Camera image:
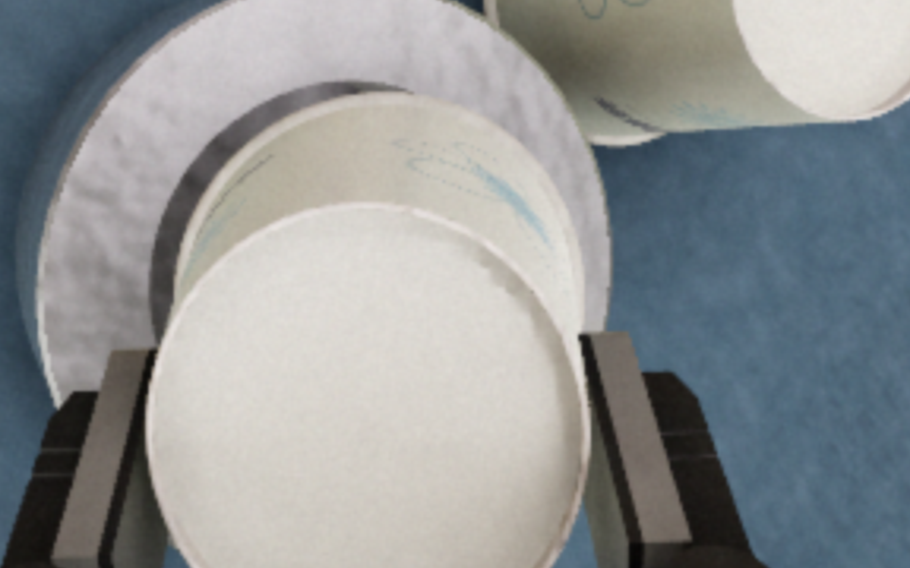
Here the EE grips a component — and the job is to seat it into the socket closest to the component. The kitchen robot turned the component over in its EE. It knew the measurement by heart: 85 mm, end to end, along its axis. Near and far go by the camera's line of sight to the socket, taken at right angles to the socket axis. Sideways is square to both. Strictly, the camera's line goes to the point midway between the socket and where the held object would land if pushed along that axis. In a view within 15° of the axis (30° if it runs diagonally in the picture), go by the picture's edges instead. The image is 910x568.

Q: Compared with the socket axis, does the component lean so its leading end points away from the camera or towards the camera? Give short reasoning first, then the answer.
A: Leading end at (383,301)
50 mm back along its center line: (378,364)
If it were straight, that would be at (503,369)
The difference has a component of 102.3 px towards the camera
At about 6.31 px/mm, that's 102.3 / 6.31 = 16.2 mm
Its tail end leans asin(16.2 / 50) = 19° that way, so its leading end points away from the camera
Answer: away
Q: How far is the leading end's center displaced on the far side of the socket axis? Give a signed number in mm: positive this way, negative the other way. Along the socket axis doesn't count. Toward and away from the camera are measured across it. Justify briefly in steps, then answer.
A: Leading end at (383,301), socket at (345,277)
Gap along the axis ≈ 17.8 mm
Pushed straight in, it lands at (351,283)
Its miss has a component of 7.8 px away from the camera
Scale that way ≈ 4.81 px/mm
Offset = 7.8 / 4.81 = 1.6 mm
Answer: 1.6
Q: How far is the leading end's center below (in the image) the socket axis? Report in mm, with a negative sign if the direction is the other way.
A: 0.4
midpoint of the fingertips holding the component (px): (371,407)
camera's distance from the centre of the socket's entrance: 26.1 cm
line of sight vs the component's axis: 10°
